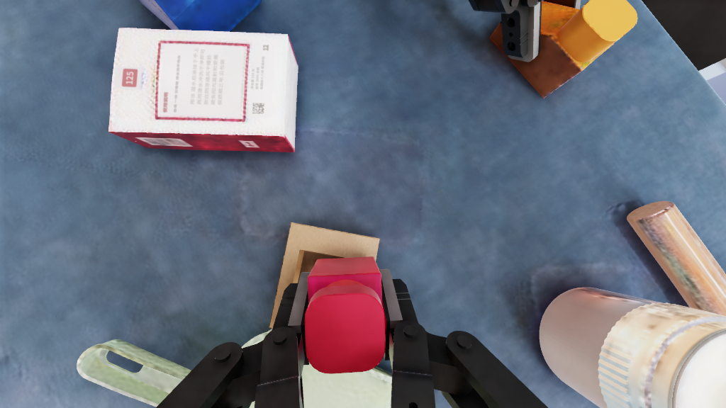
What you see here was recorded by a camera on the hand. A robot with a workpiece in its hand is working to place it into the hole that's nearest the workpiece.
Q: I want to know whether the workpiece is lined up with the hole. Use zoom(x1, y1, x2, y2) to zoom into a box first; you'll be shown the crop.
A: zoom(270, 200, 470, 400)
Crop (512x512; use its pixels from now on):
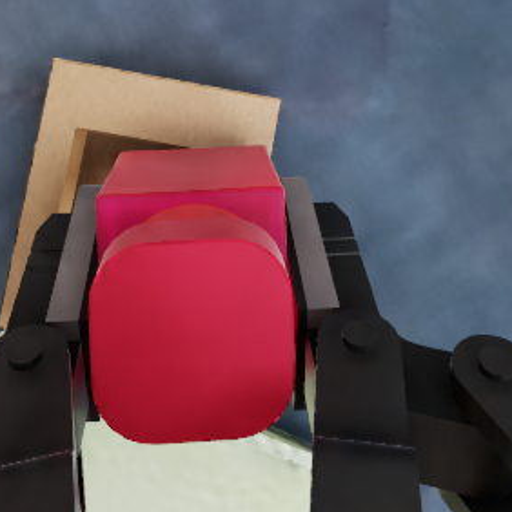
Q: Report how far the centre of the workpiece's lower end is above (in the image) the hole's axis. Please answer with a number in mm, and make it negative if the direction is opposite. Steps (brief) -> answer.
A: Leading end at (196,220), hole at (132,211)
Gap along the axis ≈ 5.6 mm
Pushed straight in, it lands at (196,216)
Its miss has a component of 5.2 px toward the bottom of the picture
Scale that way ≈ 4.52 px/mm
Offset = 5.2 / 4.52 = 1.2 mm
So: -1.2
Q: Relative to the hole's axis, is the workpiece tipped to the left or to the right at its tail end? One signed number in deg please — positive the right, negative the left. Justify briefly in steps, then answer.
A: Leading end at (196,220)
50 mm back along its center line: (193,315)
If it were straight, that would be at (189,278)
The difference has a component of 3.8 px to the right
At about 6.61 px/mm, that's 3.8 / 6.61 = 0.6 mm
Its tail end leans asin(0.6 / 50) = 1° that way, so its leading end points to the left
So: 1
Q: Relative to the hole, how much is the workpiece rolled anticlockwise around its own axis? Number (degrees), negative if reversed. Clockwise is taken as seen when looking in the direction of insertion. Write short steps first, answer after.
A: Across its leading end, its midline runs from (122,224) to (268,216)
Matched to the hole, that would run from (123,208) to (267,232)
So it's rolled about 13° anticlockwise
So: 13
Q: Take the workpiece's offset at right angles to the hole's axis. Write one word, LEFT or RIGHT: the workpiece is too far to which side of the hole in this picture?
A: RIGHT
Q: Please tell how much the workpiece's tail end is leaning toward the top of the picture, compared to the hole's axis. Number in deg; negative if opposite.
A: -6
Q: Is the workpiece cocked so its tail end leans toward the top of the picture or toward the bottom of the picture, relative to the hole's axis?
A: down
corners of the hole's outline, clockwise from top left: (75,126), (216,152), (189,297), (46,271)
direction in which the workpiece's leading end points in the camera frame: [-0.05, -0.01, 1.00]
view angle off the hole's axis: 11°
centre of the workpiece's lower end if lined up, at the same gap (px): (129,215)
